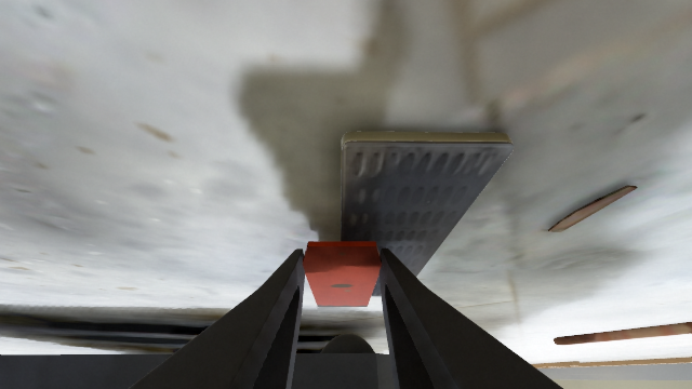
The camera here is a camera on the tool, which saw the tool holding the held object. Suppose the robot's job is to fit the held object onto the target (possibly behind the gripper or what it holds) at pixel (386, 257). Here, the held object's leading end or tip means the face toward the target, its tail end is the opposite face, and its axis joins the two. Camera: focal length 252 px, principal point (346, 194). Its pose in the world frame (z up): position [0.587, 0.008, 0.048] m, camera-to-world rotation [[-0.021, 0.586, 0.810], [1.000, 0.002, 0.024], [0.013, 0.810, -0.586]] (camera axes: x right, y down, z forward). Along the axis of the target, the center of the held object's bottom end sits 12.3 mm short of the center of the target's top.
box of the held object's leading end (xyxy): [302, 241, 381, 304]
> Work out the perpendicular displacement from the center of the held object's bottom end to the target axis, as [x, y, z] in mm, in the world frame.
[-4.7, 24.1, 0.0]
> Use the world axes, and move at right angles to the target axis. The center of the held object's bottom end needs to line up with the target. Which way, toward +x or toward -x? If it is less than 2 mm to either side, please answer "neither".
-x
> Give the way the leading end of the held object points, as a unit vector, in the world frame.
[-0.01, 0.01, -1.00]
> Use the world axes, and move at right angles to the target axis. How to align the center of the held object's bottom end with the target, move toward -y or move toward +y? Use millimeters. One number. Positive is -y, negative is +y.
-24.1
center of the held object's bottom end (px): (342, 283)
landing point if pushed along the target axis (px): (342, 260)
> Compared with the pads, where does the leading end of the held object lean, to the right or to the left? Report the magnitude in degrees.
Can't tell exactly from this view: somewhere between 52° left and 13° right. A closer look or another angle would help.
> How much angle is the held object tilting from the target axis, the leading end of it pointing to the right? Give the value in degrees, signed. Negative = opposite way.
1
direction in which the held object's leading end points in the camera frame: [0.00, -0.82, 0.58]
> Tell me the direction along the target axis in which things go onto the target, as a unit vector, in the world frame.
[0.00, 0.00, -1.00]
